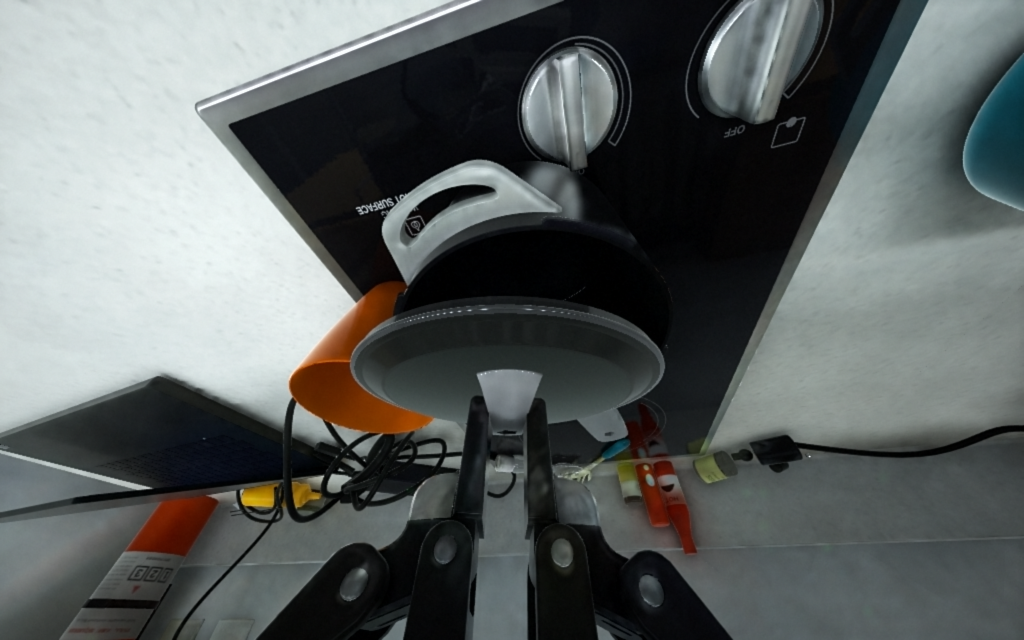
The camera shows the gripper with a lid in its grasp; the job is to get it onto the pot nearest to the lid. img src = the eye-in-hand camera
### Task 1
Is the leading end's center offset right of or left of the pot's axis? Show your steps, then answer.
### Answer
Leading end at (508, 377), pot at (533, 347)
Gap along the axis ≈ 15.0 mm
Pushed straight on, it lands at (508, 348)
Its miss has a component of 24.5 px left
Scale that way ≈ 2.3 px/mm
Offset = 24.5 / 2.3 = 10.7 mm
Answer: left
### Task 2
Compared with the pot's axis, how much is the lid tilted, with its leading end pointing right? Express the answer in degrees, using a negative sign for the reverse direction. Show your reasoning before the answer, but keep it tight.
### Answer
Leading end at (508, 377)
20 mm back along its center line: (507, 429)
If it were straight, that would be at (507, 425)
The difference has a component of 0.3 px left
At about 2.78 px/mm, that's 0.3 / 2.78 = 0.1 mm
Its rear end leans asin(0.1 / 20) = 0° that way
Answer: 0
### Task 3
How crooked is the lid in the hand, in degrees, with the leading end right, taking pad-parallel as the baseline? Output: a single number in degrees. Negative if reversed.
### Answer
-1
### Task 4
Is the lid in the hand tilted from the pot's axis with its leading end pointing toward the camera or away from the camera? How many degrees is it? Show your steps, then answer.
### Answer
Leading end at (508, 377)
20 mm back along its center line: (507, 429)
If it were straight, that would be at (507, 425)
The difference has a component of 5.8 px away from the camera
At about 1.28 px/mm, that's 5.8 / 1.28 = 4.5 mm
Its rear end leans asin(4.5 / 20) = 13° that way, so its leading end points toward the camera
Answer: 13° toward
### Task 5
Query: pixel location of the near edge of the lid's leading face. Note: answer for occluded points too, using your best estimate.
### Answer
(497, 296)
